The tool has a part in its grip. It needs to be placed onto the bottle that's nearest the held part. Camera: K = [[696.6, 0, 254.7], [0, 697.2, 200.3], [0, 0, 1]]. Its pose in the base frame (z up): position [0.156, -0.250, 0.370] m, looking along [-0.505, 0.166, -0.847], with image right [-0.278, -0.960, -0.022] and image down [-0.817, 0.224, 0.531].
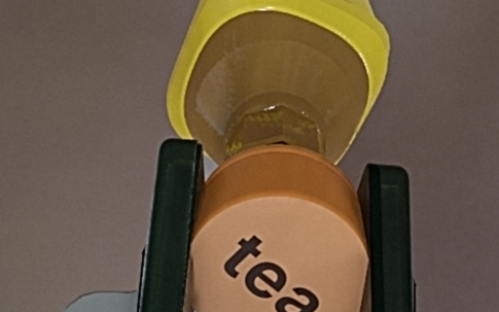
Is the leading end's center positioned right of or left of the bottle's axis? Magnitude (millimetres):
0 mm
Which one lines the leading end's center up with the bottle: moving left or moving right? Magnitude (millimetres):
0 mm
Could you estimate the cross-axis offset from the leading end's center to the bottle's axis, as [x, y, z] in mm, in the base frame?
[-12.4, 3.7, 0.0]
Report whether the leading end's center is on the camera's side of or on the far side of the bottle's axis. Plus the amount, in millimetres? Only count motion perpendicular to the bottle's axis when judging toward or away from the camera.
camera's side, 13 mm
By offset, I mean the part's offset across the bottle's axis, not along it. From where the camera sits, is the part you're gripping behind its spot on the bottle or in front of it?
In front
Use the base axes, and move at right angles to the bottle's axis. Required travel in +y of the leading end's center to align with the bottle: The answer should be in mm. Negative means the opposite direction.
+4
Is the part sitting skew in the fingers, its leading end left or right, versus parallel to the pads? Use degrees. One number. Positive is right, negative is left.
0.0
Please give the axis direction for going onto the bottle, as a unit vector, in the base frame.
[0.00, 0.00, -1.00]
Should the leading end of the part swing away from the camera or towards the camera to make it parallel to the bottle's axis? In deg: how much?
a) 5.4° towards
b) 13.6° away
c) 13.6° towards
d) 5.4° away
a
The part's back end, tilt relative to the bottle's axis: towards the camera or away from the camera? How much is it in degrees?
towards, 5.4°
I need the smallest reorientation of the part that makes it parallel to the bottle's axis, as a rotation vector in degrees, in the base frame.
[-1, -5, 0]
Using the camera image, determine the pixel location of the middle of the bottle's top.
(275, 183)
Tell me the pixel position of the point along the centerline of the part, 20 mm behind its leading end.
(276, 277)
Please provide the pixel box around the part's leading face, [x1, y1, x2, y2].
[195, 141, 361, 288]
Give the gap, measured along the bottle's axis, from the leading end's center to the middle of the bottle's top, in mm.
35 mm
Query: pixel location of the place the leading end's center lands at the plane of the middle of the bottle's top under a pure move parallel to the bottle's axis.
(276, 134)
